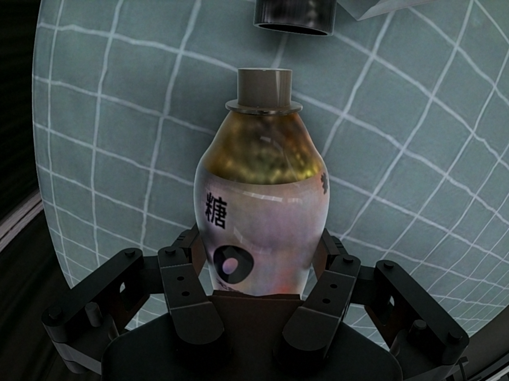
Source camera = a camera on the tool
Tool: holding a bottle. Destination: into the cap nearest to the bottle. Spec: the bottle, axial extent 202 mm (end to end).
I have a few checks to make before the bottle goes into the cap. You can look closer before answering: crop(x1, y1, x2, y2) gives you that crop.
crop(180, 0, 420, 240)
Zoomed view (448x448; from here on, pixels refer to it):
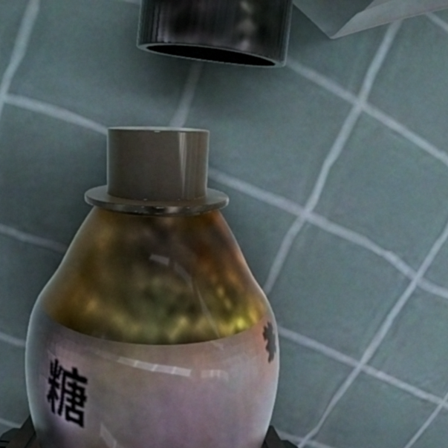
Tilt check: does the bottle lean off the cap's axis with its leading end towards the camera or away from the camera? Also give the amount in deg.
Away, 1°
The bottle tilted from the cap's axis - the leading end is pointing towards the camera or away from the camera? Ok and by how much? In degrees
Away, 1°
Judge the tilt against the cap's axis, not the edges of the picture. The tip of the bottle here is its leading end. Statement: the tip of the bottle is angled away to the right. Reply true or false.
false
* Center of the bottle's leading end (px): (158, 127)
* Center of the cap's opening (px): (210, 54)
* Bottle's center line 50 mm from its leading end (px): (154, 332)
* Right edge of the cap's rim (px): (275, 64)
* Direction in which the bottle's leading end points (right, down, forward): [0.01, -0.87, -0.50]
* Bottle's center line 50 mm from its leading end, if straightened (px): (139, 329)
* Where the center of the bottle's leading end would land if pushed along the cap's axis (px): (165, 49)
